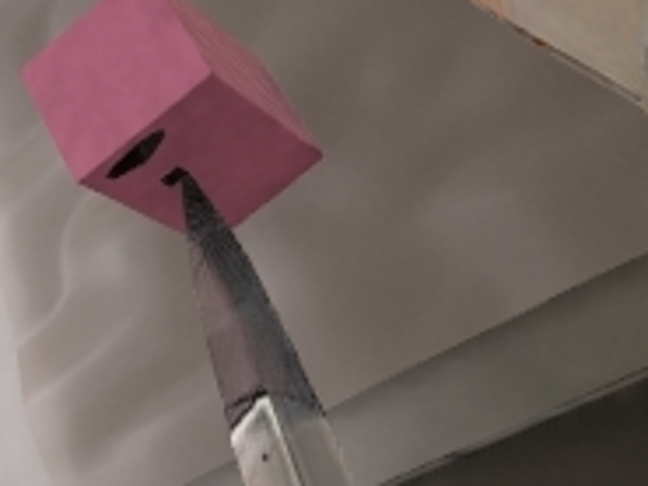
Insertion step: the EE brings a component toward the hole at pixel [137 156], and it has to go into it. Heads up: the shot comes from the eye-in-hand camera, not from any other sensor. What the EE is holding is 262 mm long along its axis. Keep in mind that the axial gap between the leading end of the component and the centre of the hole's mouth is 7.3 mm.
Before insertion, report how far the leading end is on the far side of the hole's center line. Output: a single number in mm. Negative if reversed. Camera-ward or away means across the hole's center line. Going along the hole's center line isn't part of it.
4.9
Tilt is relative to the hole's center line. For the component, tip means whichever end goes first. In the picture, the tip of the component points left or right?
right
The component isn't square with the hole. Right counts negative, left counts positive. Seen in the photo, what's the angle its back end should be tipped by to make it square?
-6°
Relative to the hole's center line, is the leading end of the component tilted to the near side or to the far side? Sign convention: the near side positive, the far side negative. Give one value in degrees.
-20
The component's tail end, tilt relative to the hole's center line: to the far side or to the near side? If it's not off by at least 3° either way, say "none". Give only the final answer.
near side
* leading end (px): (186, 177)
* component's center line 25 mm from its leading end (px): (216, 257)
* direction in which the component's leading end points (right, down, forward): [-0.19, -0.59, 0.78]
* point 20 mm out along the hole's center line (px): (179, 231)
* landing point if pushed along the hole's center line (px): (170, 151)
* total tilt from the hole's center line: 21°
